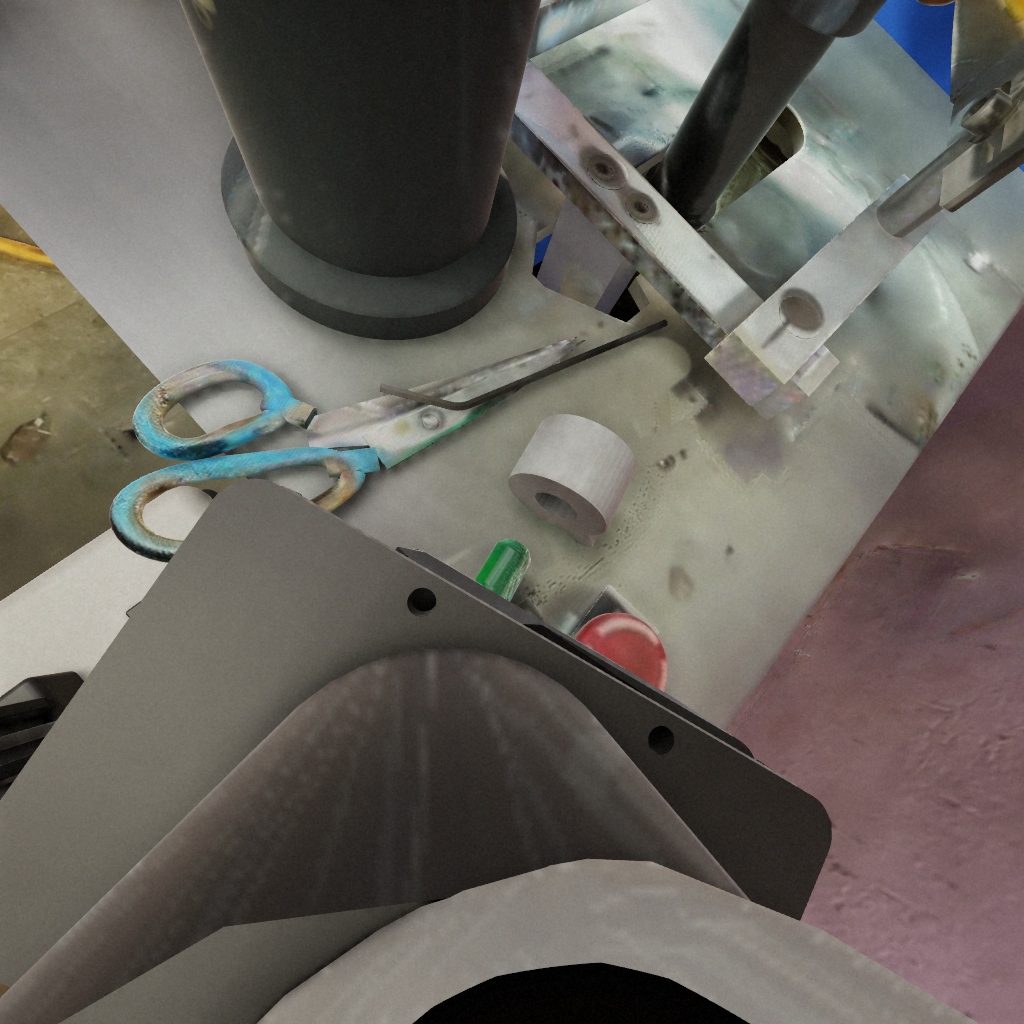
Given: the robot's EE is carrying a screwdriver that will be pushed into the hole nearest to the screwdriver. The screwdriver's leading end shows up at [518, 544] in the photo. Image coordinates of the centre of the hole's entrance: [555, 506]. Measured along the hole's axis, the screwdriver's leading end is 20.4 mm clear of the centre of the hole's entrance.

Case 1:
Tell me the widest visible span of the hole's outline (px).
47
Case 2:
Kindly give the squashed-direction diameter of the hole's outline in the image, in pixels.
17
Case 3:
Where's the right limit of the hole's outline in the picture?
[576, 517]
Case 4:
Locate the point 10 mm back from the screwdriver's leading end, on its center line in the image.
[505, 566]
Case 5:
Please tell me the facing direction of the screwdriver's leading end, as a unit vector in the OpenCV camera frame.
[0.48, -0.83, 0.30]
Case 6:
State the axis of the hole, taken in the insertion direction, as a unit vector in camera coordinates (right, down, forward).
[0.48, -0.82, 0.31]
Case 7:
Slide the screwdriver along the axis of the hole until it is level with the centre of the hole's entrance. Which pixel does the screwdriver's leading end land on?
[542, 500]
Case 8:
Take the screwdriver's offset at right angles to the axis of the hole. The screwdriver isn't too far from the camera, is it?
Yes, it is.
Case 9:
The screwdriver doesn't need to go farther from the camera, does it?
No, it doesn't.
